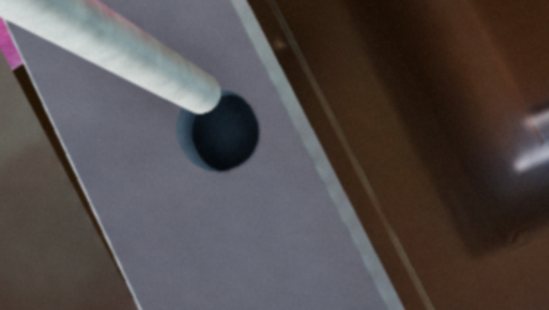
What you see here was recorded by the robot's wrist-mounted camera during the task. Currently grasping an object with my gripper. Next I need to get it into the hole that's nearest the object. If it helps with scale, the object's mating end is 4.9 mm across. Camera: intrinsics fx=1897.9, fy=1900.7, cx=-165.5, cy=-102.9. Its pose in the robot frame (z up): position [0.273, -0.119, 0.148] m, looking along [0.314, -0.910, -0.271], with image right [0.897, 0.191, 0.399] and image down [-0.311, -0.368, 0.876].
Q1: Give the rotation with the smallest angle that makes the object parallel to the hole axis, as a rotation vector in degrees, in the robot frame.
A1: [8, 5, -5]

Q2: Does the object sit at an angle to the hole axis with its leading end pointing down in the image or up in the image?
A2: Down

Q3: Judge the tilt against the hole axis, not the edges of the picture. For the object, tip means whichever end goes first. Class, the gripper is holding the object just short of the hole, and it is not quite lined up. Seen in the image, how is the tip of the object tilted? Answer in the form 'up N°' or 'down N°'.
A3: down 7°

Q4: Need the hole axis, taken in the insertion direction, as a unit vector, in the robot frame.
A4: [0.53, -0.85, 0.00]

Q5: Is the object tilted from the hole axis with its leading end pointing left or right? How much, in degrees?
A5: Right, 9°

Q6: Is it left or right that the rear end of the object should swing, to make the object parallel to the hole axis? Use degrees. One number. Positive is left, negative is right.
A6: -9

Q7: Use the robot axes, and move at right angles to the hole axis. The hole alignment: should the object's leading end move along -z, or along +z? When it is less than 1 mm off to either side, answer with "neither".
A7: +z

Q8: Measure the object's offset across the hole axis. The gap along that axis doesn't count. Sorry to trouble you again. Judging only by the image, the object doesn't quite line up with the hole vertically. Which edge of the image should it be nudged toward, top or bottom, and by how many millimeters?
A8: Bottom, 3 mm

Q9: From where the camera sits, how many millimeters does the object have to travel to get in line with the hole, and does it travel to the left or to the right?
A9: 2 mm, to the left

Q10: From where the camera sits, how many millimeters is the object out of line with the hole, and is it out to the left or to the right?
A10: 2 mm, to the right

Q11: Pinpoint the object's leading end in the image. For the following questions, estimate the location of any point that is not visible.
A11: [203, 94]

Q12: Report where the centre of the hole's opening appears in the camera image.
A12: [217, 130]

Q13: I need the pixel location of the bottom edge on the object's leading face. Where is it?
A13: [203, 115]

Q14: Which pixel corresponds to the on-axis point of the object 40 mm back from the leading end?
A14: [83, 25]

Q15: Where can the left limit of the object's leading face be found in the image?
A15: [183, 95]

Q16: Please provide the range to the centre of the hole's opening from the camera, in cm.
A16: 25.4 cm

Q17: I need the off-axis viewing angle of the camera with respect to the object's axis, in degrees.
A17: 19°

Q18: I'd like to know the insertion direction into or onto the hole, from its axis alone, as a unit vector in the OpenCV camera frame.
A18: [0.31, 0.15, 0.94]

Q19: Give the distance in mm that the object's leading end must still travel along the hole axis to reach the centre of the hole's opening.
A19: Unclear when looking along the axis: probably 22 to 48 mm. A look from the side would help.

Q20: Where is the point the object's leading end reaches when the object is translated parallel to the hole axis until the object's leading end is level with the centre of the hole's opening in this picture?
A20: [235, 107]
